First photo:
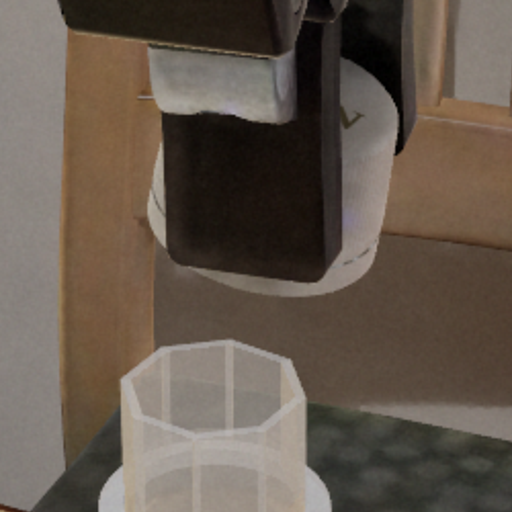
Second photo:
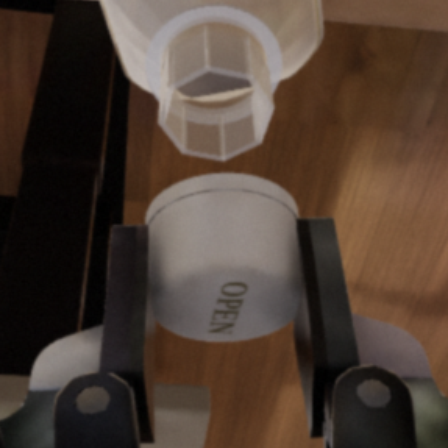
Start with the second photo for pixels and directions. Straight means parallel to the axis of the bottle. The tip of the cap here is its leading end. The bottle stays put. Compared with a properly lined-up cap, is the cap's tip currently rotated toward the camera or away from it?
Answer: The tip is rotated 11.2° toward the camera.
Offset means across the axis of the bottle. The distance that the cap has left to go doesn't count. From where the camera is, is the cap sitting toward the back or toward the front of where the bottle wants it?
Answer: back
